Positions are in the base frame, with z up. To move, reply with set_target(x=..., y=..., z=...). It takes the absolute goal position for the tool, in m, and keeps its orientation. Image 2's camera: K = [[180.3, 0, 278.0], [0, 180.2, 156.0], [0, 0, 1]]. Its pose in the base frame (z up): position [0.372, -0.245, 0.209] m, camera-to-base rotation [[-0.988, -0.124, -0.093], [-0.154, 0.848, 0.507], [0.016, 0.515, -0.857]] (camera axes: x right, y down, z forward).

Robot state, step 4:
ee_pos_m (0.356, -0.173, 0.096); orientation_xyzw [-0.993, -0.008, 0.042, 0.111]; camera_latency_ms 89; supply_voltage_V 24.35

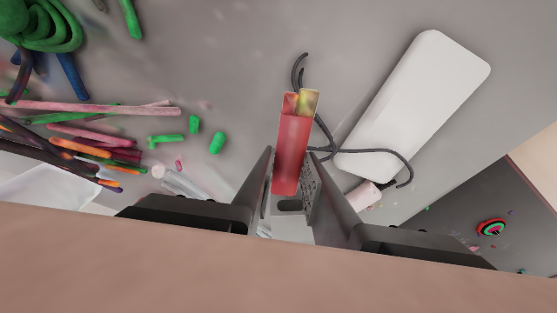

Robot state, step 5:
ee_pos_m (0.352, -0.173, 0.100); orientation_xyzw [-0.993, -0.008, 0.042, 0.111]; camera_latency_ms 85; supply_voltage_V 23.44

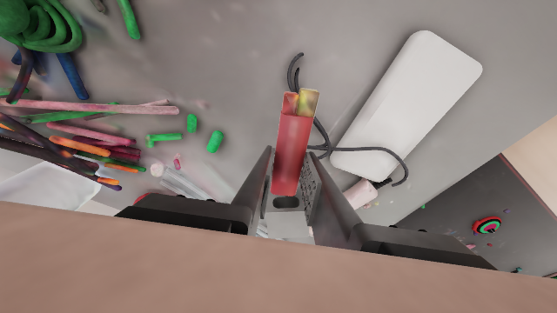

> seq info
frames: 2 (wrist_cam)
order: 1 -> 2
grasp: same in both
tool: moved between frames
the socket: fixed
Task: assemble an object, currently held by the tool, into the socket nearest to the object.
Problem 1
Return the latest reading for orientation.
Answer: [-0.993, -0.008, 0.042, 0.111]
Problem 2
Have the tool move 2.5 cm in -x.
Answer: set_target(x=0.327, y=-0.173, z=0.100)
